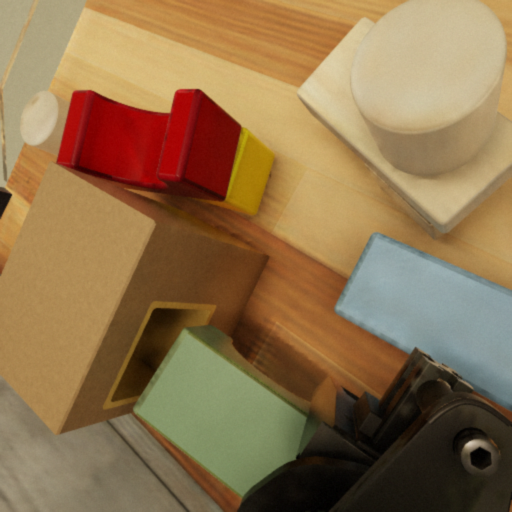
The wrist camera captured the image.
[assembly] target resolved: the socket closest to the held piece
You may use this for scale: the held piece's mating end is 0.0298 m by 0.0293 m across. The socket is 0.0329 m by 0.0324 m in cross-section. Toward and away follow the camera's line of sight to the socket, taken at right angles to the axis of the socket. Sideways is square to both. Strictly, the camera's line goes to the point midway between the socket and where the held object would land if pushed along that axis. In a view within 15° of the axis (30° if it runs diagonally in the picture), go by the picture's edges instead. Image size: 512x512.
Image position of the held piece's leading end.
x=174, y=362

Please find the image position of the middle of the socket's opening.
x=165, y=351

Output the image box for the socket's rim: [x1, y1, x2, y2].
[109, 307, 211, 402]

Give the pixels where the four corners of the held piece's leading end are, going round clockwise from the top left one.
x=182, y=326, x=210, y=323, x=167, y=391, x=129, y=410

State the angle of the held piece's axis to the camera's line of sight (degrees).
76

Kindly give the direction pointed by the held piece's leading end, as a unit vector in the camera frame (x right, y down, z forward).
[-0.82, -0.52, 0.23]

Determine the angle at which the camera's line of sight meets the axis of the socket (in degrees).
60

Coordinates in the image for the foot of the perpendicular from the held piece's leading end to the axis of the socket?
x=175, y=359

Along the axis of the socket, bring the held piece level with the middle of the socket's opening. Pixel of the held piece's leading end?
x=163, y=354

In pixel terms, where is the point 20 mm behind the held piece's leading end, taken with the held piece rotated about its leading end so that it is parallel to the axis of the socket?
x=219, y=397

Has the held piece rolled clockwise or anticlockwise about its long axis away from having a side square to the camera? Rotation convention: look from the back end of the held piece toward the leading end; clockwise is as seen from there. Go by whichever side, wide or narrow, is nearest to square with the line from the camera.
anticlockwise

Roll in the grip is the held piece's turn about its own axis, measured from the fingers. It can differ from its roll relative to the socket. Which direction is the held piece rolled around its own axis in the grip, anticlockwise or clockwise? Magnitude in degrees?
8 degrees clockwise

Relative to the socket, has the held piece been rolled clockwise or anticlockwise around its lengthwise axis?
clockwise

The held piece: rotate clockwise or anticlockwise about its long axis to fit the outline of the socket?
anticlockwise

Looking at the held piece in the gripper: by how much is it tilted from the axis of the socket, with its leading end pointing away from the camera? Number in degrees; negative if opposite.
-14
